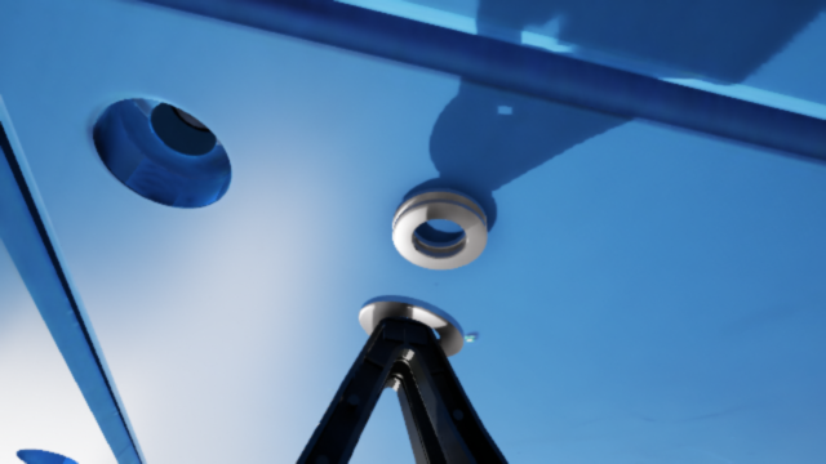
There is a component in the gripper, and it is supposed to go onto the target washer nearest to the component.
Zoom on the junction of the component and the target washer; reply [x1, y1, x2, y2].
[290, 160, 560, 430]
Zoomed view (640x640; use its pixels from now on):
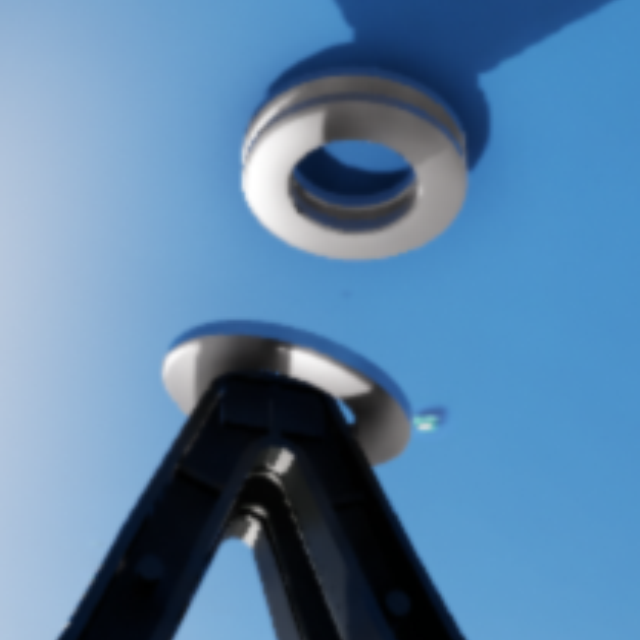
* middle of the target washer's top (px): (354, 189)
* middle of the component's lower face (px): (288, 391)
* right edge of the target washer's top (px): (467, 196)
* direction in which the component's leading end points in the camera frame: [0.26, -0.76, 0.60]
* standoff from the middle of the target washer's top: 3.07 cm
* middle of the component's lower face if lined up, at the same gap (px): (347, 377)
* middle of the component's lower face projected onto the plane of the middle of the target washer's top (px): (303, 204)
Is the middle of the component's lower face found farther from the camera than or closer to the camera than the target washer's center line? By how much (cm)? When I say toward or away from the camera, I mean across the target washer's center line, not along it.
farther, 0.35 cm
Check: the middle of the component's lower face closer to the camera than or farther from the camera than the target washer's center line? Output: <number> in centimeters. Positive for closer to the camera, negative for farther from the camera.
-0.35
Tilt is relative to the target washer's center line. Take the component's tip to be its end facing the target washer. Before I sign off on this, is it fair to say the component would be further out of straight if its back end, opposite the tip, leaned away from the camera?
Yes
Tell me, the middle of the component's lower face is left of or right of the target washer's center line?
left
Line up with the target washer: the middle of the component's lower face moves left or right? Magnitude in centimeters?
right, 0.67 cm
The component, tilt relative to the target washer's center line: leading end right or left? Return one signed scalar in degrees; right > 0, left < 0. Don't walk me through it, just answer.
11
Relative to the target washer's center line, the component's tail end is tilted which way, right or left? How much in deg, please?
left, 11 degrees
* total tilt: 14 degrees
